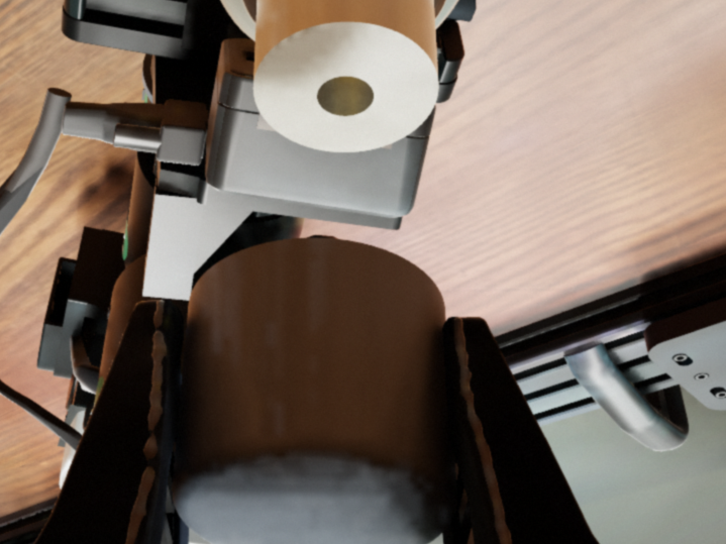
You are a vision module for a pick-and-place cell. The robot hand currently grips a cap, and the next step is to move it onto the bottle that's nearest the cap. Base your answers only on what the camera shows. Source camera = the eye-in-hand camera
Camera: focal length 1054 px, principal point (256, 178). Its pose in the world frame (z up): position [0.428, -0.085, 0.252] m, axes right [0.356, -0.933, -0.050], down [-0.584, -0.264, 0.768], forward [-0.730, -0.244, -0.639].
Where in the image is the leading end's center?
(315, 316)
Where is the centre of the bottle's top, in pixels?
(345, 96)
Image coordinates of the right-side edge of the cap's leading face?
(444, 317)
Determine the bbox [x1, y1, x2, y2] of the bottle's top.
[254, 27, 439, 156]
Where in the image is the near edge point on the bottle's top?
(346, 25)
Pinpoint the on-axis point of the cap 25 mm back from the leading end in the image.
(313, 506)
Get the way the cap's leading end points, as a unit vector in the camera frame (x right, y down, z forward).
[0.05, -0.75, 0.66]
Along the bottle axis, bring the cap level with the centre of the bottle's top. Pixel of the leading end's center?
(319, 124)
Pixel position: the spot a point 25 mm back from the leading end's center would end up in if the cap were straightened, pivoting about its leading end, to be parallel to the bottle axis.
(312, 508)
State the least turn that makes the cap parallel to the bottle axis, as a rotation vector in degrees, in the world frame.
[0, -1, 0]
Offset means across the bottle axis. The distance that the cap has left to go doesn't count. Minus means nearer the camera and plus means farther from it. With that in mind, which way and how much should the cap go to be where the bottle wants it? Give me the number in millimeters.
-6 mm
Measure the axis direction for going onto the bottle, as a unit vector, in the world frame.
[0.00, 0.00, -1.00]
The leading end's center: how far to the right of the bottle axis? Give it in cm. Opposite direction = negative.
-0.4
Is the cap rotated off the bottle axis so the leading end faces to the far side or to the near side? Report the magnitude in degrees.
far side, 1°
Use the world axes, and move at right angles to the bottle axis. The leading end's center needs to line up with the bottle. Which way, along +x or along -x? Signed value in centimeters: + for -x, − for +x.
-0.7
